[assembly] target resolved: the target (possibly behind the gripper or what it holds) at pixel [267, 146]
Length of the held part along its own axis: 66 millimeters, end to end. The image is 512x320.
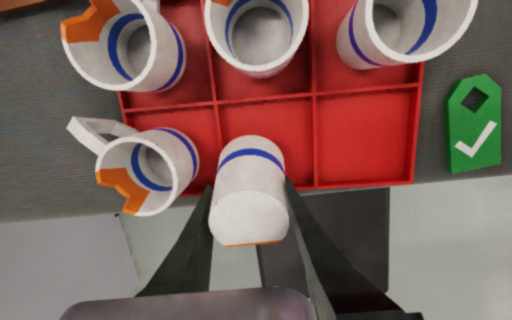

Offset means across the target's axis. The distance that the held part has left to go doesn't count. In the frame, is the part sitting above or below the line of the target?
Below
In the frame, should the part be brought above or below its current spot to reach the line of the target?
Above
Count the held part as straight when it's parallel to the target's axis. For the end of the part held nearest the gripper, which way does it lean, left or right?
right
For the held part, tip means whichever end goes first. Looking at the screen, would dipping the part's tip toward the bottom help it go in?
Yes
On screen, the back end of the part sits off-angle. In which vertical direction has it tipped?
Down
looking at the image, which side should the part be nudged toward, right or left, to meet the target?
right
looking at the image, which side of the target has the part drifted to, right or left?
left
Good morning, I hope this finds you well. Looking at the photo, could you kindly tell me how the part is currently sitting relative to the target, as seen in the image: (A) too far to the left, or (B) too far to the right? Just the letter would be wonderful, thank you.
A
